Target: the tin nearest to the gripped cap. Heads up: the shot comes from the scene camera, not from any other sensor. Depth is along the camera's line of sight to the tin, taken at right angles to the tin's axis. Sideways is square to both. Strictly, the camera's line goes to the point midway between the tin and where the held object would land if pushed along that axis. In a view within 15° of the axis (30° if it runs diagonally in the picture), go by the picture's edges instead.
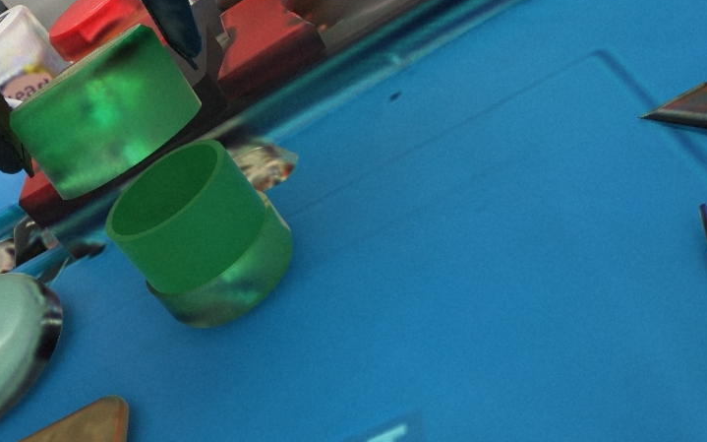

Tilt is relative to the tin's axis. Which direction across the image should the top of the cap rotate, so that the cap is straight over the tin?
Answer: Left
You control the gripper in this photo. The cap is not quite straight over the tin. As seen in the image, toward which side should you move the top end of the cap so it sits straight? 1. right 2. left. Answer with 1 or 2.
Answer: 2
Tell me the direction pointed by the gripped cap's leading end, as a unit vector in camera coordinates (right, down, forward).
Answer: [0.54, 0.78, 0.32]
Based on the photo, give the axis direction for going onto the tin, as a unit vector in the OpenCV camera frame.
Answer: [0.55, 0.68, 0.48]
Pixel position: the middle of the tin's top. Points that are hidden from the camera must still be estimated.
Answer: (163, 188)
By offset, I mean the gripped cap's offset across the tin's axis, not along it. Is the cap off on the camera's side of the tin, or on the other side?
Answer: the other side
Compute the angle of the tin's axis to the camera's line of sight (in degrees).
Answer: 67
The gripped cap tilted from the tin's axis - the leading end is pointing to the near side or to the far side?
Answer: near side
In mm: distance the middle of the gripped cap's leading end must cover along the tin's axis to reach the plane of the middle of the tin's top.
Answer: 8.8 mm
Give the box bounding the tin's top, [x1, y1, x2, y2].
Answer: [105, 138, 224, 241]
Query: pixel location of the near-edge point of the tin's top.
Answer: (183, 212)
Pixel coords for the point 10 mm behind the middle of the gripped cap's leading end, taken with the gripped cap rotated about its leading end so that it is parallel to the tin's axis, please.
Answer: (95, 106)
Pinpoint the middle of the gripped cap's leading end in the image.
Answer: (131, 149)
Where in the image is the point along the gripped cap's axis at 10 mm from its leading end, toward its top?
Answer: (98, 101)
